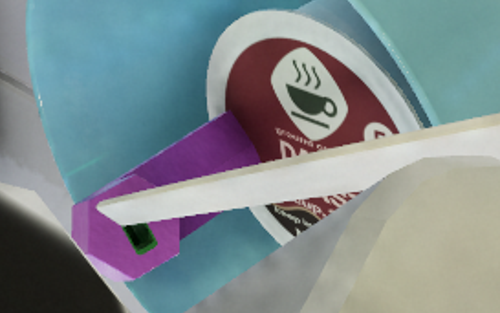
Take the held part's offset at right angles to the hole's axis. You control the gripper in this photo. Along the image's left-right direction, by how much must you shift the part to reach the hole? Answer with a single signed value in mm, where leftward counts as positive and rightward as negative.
-3.9 mm

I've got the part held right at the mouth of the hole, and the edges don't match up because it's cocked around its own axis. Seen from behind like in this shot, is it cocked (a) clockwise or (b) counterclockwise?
b

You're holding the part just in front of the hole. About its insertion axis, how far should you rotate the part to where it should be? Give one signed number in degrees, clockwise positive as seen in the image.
+27°

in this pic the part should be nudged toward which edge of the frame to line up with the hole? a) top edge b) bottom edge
b

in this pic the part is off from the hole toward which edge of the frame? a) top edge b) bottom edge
a

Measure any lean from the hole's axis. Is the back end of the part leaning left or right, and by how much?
Right, 2°

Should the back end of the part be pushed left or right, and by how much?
Left, 2°
